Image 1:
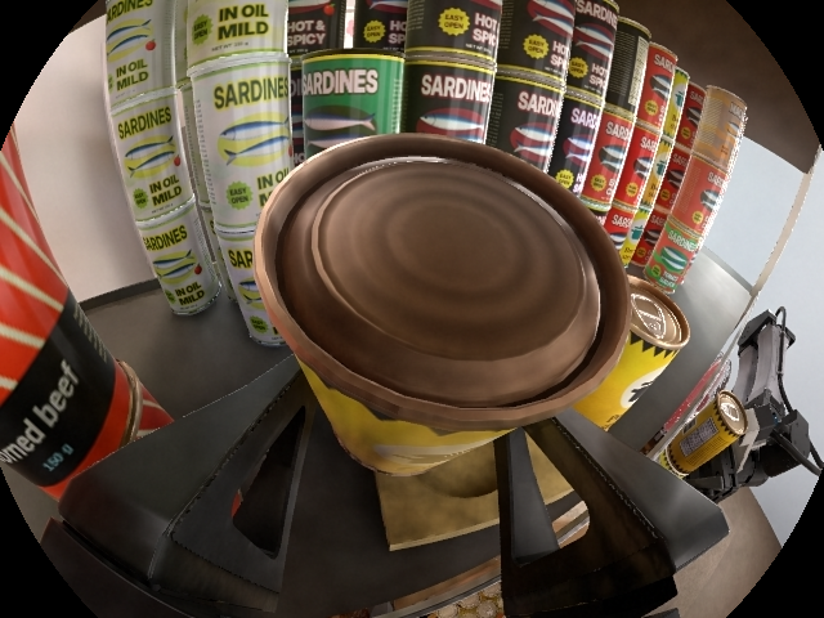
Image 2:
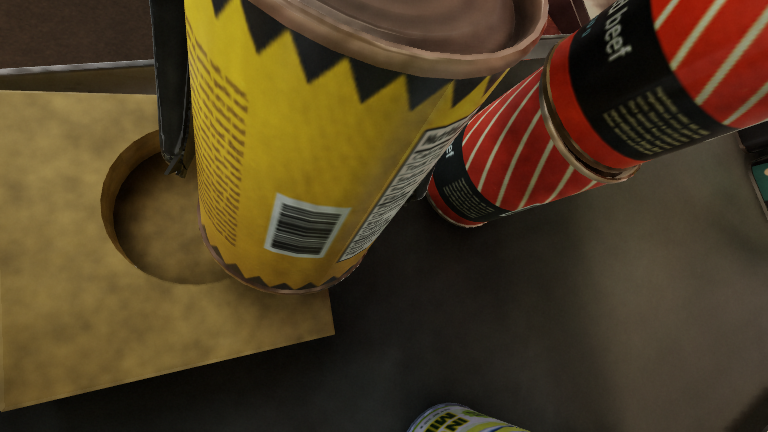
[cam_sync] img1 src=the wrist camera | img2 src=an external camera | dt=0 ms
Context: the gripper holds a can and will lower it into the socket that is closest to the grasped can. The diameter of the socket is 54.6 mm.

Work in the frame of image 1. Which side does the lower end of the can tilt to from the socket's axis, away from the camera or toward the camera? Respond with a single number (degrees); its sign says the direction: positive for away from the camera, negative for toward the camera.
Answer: +13
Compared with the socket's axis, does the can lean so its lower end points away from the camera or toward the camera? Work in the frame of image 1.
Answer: Away
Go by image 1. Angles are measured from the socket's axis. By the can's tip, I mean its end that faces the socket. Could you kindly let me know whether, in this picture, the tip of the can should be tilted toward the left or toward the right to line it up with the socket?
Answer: The tip should be tilted toward the right.
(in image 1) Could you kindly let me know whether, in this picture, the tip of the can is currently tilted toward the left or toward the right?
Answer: The tip is tilted toward the left.
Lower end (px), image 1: (400, 405)
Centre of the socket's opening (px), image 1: (463, 436)
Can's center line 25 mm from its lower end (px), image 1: (408, 382)
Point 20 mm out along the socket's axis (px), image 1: (474, 413)
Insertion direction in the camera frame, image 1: [-0.07, 0.75, 0.65]
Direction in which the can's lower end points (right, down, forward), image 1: [-0.13, 0.56, 0.82]
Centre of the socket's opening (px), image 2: (199, 201)
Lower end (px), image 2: (291, 213)
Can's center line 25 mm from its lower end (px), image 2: (305, 169)
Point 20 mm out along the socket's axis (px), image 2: (199, 184)
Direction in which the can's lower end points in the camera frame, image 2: [-0.34, 0.46, 0.82]
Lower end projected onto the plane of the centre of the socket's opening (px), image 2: (281, 224)
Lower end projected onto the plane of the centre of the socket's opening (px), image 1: (399, 426)
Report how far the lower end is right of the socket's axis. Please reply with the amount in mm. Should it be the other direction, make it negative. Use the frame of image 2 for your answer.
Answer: +27.1
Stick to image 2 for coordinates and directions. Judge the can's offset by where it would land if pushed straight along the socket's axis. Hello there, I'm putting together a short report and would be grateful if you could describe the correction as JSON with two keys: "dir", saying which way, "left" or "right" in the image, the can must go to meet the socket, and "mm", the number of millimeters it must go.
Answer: {"dir": "left", "mm": 27.1}
